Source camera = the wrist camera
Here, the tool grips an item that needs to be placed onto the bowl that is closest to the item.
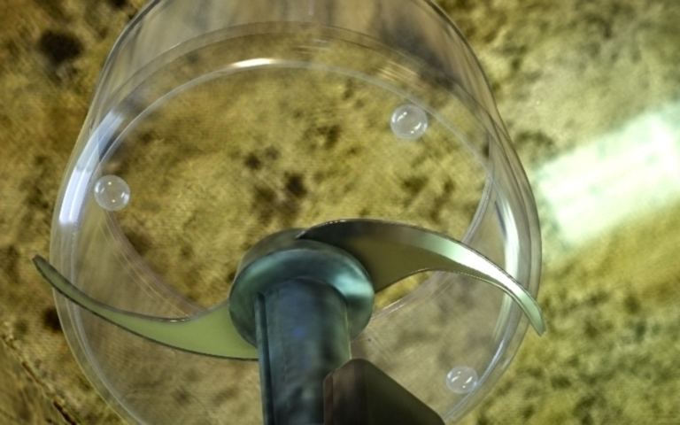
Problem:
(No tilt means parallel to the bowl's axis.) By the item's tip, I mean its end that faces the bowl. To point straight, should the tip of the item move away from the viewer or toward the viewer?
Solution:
away
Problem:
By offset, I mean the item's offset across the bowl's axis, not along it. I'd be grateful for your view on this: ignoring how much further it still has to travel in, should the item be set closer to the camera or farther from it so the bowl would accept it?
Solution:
farther
